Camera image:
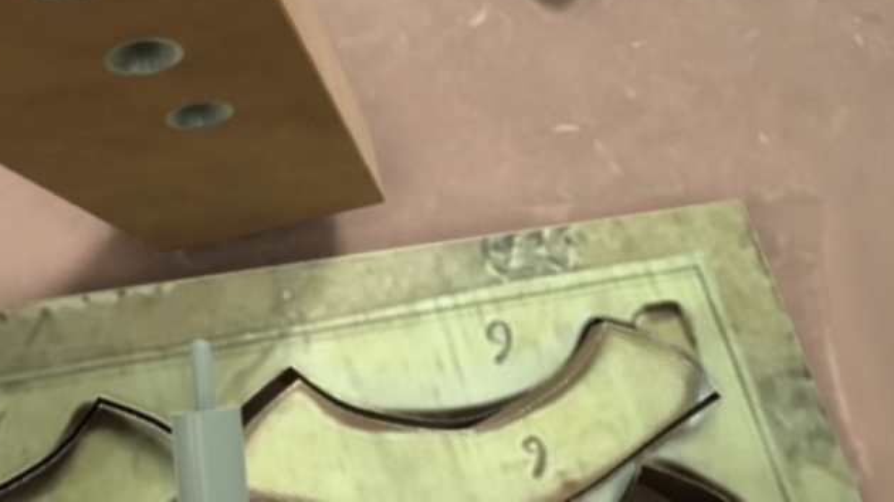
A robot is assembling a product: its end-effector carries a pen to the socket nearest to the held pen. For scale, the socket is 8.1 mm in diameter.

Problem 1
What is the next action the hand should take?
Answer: Swing the pen's tail end 3 degrees to the right and 9 degrees toward the viewer, pivoting on its leading end. Shift the pen 1.9 mm to the left and 2.0 mm away from the viewer. Then slide it straight in.
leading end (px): (199, 338)
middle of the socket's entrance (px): (143, 57)
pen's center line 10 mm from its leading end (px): (207, 438)
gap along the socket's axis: 34.6 mm
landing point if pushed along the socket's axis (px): (157, 47)
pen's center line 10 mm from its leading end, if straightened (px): (213, 438)
